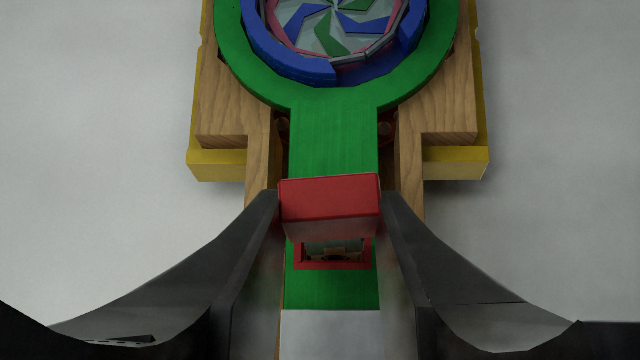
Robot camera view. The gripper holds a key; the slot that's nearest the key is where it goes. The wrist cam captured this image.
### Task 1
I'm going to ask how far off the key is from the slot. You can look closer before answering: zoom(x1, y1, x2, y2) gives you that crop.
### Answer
zoom(280, 180, 390, 290)
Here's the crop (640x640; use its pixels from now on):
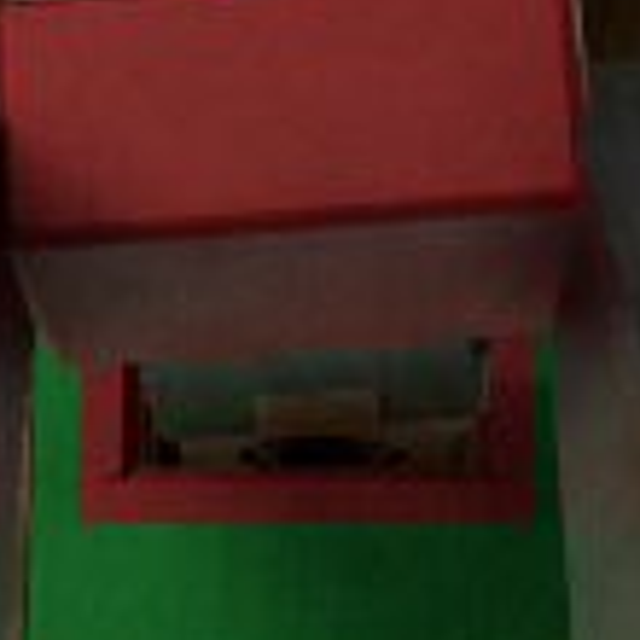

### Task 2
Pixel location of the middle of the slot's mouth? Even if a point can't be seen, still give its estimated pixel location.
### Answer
(304, 406)

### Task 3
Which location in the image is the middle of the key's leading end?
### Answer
(320, 396)

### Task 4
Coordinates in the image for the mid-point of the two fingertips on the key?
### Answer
(296, 24)

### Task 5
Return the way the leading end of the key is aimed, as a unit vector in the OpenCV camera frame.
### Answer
[0.05, 0.31, 0.95]

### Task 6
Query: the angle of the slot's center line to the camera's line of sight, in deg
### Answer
14.7 degrees

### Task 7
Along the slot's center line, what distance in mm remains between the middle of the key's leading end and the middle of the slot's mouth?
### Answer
Unclear from nearly end-on: roughly 0 to 11 mm. A look from the side would settle it.

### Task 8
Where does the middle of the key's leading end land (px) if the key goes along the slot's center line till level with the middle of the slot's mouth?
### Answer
(322, 407)

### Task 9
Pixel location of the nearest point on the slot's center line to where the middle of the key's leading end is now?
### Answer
(302, 395)

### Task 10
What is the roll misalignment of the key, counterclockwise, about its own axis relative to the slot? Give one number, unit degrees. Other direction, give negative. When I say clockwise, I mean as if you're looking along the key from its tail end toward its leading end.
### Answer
4.6

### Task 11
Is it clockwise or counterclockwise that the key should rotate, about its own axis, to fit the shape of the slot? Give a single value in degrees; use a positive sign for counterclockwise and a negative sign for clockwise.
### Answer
-4.6

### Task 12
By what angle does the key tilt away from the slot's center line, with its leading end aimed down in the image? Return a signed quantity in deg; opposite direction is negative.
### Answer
-2.4

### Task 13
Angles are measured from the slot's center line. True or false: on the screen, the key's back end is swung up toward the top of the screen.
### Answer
False

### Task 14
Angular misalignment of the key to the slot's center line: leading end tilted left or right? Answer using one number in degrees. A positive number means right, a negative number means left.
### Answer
-1.0

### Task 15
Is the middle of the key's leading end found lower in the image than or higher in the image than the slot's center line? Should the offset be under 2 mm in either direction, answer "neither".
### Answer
neither

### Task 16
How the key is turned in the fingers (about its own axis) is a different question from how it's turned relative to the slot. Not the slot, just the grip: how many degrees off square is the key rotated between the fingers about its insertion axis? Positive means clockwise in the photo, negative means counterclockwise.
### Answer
-5.2°

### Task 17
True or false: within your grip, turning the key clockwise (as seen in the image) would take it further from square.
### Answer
False
